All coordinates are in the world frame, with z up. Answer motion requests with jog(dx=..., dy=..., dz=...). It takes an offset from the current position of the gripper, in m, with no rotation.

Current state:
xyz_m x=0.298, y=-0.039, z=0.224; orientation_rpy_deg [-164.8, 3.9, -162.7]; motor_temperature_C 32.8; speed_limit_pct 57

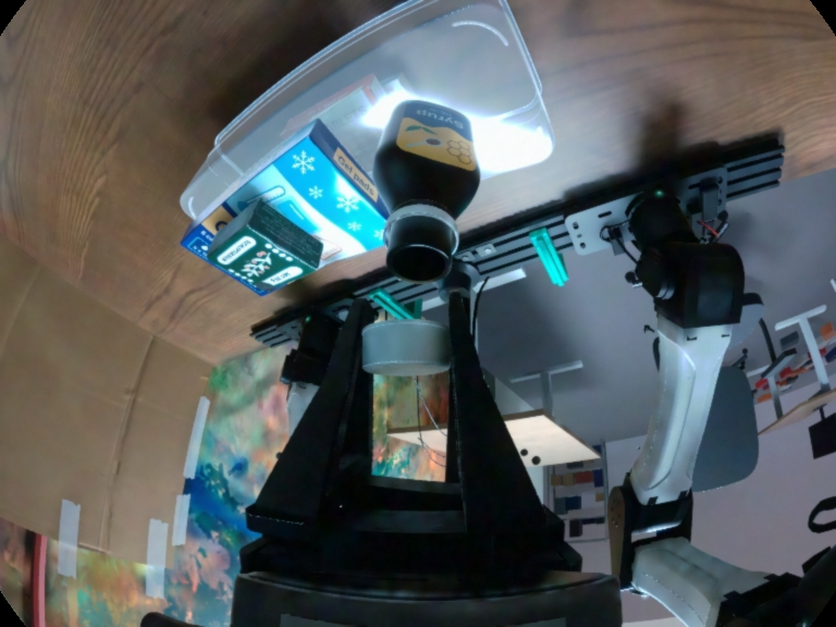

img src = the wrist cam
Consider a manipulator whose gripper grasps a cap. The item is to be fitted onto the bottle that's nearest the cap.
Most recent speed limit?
57%
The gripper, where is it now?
x=0.298, y=-0.039, z=0.224
